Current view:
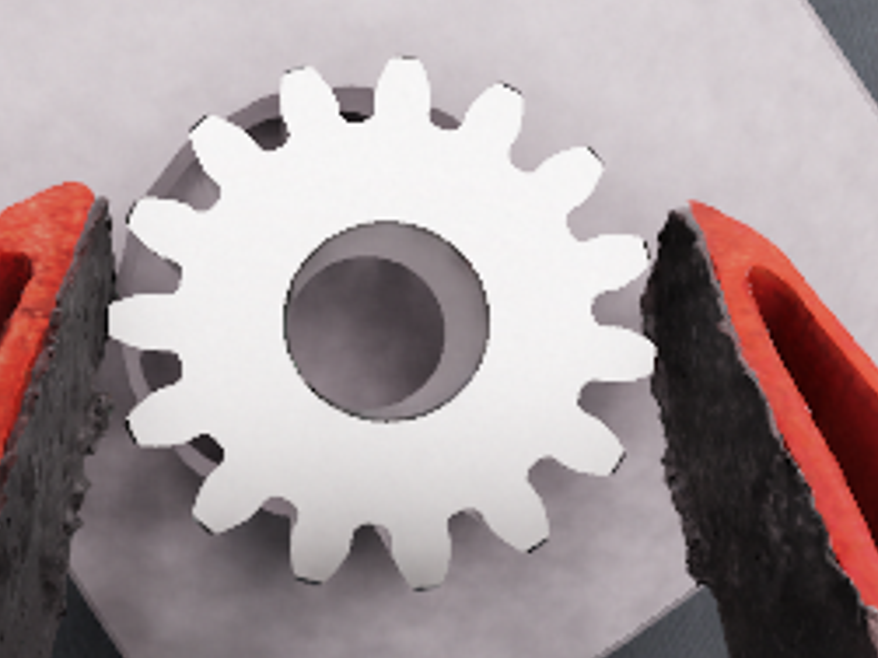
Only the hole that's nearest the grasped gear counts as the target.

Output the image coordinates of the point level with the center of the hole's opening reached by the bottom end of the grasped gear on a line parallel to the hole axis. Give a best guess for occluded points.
(360, 332)
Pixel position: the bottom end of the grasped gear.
(366, 332)
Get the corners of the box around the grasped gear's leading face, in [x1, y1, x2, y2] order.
[145, 123, 583, 545]
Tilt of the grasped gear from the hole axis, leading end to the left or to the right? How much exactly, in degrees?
right, 2°
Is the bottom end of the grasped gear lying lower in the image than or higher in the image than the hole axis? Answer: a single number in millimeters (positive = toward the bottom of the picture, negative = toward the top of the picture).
2.9
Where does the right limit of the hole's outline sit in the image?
(563, 301)
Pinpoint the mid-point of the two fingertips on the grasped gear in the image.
(378, 261)
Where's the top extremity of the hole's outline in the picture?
(344, 85)
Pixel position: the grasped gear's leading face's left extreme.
(143, 325)
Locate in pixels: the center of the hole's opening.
(341, 303)
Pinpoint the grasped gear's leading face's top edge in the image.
(367, 120)
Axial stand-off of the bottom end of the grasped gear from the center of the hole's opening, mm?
Hard to tell from nearly end-on: roughly 2 to 15 mm. A side view would settle it.
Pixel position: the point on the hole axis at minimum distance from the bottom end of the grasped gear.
(346, 302)
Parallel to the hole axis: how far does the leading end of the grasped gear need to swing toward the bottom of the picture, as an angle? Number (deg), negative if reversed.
-3
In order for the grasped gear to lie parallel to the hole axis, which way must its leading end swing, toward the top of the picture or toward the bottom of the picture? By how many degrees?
up, 3°
